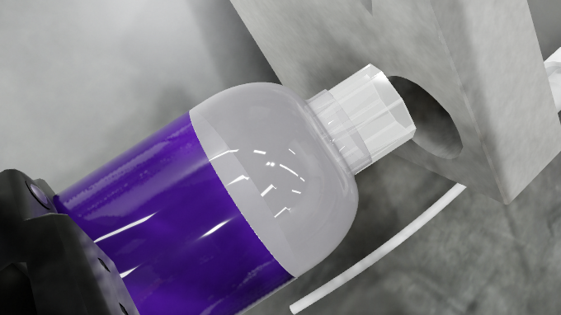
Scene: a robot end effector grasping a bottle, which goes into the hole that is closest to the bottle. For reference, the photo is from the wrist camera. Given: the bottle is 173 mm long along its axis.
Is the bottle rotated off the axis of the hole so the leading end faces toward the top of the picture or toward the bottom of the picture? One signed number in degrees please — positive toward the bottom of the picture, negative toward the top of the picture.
+9
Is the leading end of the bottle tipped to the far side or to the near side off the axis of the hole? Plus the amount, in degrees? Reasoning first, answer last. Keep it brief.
If it were straight, the bottle would be seen about 66° from end-on
It's seen about 78° from end-on
Its back end leans 78 - 66 = 12° to the far side, so its leading end points to the near side
=> 12 degrees to the near side
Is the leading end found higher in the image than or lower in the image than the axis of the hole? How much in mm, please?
8.2 mm higher
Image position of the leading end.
(390, 99)
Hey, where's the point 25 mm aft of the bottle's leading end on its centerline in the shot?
(304, 154)
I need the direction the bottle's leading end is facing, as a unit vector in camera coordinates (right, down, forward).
[0.84, -0.54, 0.04]
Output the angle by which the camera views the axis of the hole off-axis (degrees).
65
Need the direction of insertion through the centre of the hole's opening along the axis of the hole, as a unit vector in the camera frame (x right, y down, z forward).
[0.74, -0.63, 0.24]
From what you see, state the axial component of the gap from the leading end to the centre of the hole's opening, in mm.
3.0
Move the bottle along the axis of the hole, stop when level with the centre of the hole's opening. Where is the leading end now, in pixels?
(398, 92)
